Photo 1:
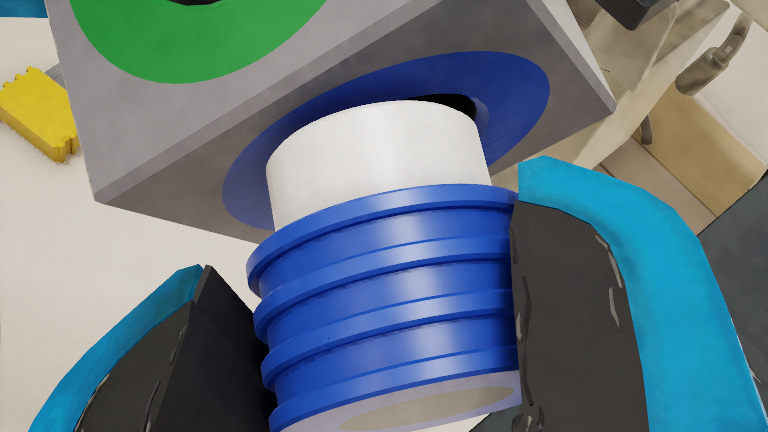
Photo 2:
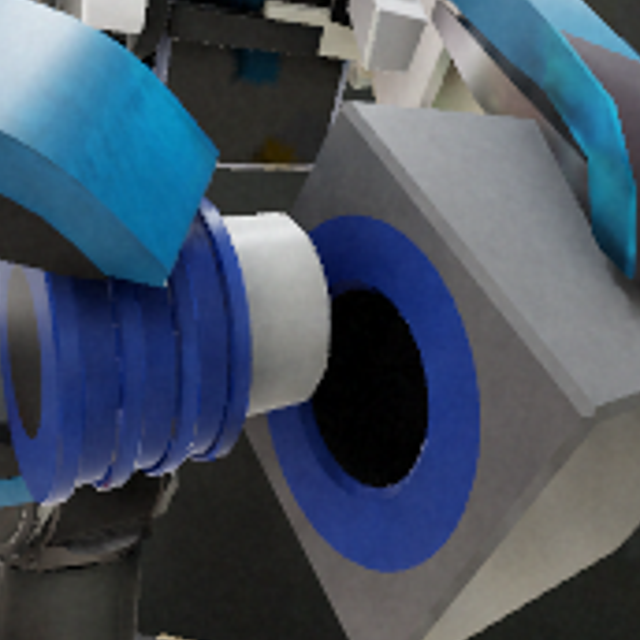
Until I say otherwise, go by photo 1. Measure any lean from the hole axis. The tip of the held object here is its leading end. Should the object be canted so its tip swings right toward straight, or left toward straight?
Left
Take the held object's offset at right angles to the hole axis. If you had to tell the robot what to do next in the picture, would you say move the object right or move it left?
I'd say move it right.
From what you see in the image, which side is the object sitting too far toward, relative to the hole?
The left
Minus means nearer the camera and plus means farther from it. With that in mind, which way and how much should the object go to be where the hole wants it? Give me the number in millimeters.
+16.9 mm
